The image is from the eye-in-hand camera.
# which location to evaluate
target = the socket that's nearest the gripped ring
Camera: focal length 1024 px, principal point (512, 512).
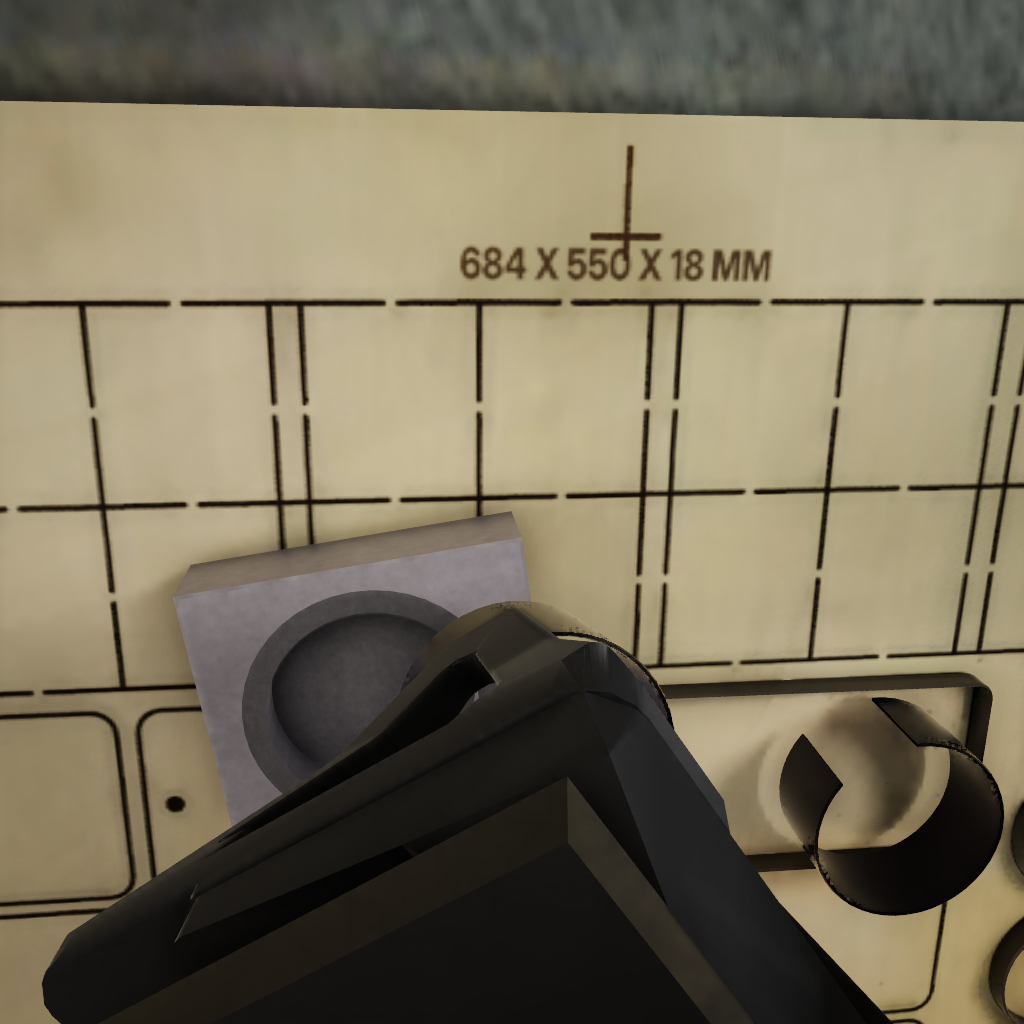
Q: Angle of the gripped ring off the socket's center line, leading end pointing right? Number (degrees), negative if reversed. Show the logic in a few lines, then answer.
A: Leading end at (512, 716)
10 mm back along its center line: (528, 735)
If it were straight, that would be at (518, 744)
The difference has a component of 10.6 px right
At about 5.72 px/mm, that's 10.6 / 5.72 = 1.9 mm
Its back end leans asin(1.9 / 10) = 11° that way, so its leading end points left
Answer: -11
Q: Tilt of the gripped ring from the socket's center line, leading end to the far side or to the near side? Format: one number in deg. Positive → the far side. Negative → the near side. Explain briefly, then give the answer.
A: Leading end at (512, 716)
10 mm back along its center line: (528, 735)
If it were straight, that would be at (518, 744)
The difference has a component of 6.7 px to the near side
At about 5.12 px/mm, that's 6.7 / 5.12 = 1.3 mm
Its back end leans asin(1.3 / 10) = 7° that way, so its leading end points to the far side
Answer: 7
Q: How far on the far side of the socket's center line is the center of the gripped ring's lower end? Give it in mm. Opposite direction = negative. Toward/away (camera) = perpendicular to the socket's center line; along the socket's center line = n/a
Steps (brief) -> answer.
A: Leading end at (512, 716), socket at (374, 711)
Gap along the axis ≈ 37.6 mm
Pushed straight in, it lands at (492, 635)
Its miss has a component of 63.1 px to the near side
Scale that way ≈ 4.16 px/mm
Offset = 63.1 / 4.16 = 15.2 mm
Answer: -15.2
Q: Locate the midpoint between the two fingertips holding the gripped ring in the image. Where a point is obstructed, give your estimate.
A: (571, 730)
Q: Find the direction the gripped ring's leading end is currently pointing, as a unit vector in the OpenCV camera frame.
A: [-0.29, -0.13, 0.95]
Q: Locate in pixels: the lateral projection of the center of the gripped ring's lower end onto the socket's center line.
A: (371, 806)
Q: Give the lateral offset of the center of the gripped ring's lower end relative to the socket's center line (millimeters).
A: 31.3
